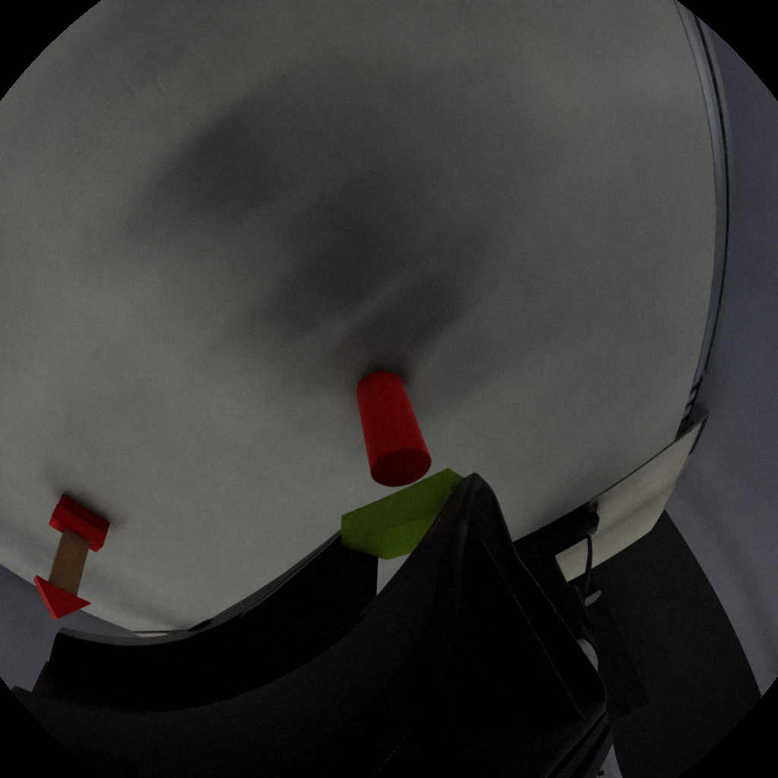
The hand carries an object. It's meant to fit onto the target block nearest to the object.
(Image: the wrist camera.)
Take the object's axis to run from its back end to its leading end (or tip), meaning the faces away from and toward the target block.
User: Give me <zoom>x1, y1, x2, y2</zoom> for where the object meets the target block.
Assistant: <zoom>300, 400, 500, 600</zoom>
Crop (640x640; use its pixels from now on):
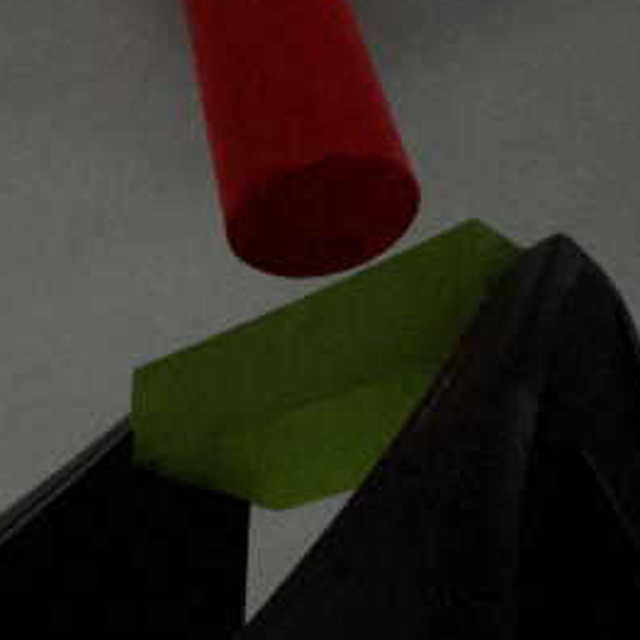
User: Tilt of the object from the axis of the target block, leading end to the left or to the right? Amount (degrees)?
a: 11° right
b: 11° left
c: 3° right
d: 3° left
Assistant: a
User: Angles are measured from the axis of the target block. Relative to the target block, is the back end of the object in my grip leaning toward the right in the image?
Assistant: No
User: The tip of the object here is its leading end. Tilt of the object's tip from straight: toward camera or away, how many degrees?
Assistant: Toward, 4°
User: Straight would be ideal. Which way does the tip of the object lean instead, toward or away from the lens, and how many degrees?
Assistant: Toward the lens, 4°
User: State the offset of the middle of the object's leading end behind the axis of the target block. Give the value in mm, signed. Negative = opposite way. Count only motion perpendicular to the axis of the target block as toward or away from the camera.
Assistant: 2.0
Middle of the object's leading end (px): (358, 339)
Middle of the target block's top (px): (325, 221)
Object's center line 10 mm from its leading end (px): (363, 418)
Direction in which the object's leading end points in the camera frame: [-0.02, -0.70, 0.72]
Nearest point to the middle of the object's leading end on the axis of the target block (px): (355, 331)
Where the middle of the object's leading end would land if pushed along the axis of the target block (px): (328, 230)
